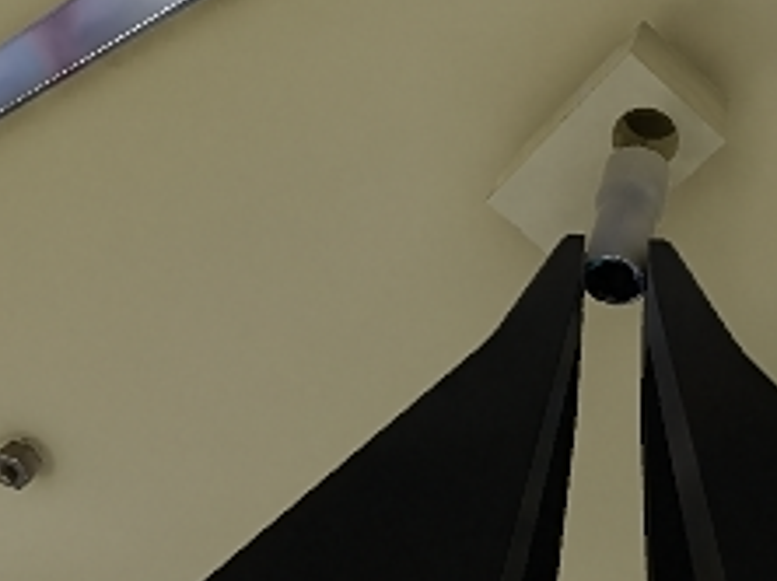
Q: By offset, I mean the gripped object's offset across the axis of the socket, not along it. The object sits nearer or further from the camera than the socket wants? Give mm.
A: Further, 1.8 mm.
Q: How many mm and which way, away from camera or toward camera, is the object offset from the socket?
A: 1.8 mm away from the camera.
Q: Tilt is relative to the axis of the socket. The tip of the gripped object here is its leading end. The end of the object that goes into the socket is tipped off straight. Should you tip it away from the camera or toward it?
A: away
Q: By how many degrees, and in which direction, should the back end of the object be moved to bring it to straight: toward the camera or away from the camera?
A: 14°, toward the camera
